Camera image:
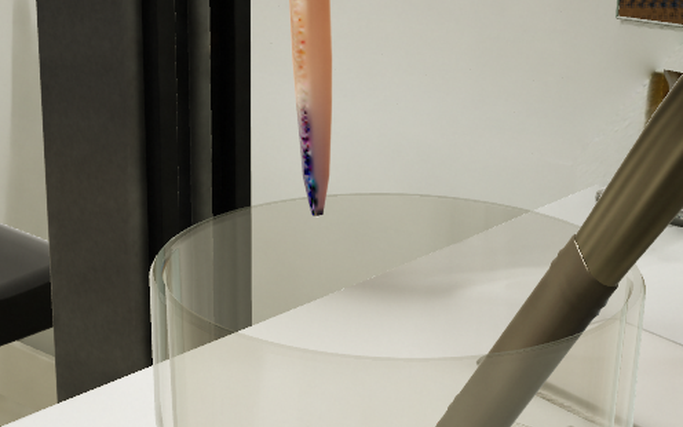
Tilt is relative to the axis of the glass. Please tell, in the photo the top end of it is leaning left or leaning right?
left
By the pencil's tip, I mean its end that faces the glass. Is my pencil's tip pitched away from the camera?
No.
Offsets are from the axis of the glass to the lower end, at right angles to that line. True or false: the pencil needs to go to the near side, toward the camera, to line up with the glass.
True
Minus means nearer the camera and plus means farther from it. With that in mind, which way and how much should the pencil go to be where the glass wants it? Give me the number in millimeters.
-24 mm
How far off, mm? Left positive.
14 mm
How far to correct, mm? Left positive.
-14 mm
